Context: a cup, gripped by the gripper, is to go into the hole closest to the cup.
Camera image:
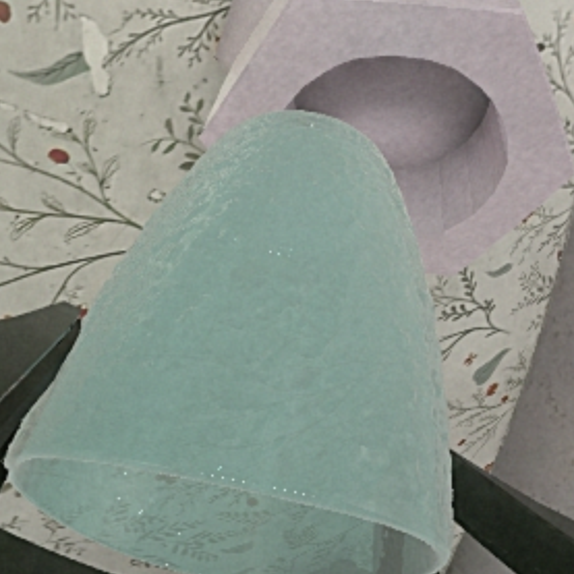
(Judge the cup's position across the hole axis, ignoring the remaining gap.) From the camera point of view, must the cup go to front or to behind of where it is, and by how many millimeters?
To front, 1.9 mm

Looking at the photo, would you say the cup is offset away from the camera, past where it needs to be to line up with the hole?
Yes

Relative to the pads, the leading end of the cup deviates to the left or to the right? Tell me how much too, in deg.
0°

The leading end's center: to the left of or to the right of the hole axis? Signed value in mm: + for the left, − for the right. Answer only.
25.1

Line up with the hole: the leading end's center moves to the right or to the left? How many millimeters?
25.1 mm right

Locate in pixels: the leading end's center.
(299, 186)

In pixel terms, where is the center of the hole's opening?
(390, 159)

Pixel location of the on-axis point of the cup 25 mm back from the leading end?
(285, 251)

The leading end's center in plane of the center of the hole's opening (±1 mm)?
no

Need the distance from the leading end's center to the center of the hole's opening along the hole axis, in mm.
13.8

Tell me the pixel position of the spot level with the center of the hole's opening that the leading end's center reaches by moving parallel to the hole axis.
(305, 155)
